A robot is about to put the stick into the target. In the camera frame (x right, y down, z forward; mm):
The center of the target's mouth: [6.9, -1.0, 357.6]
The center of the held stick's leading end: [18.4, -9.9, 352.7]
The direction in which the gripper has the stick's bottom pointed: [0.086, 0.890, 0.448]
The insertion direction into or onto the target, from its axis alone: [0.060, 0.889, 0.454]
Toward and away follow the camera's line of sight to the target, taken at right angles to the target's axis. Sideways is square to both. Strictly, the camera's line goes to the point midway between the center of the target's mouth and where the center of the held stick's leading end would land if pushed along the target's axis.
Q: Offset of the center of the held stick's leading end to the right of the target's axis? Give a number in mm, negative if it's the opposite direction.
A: 12.0

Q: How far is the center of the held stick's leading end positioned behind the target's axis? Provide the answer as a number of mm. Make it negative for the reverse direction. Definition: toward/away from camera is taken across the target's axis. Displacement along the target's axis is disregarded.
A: -0.2

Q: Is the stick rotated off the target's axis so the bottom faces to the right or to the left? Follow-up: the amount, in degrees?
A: 2 degrees right
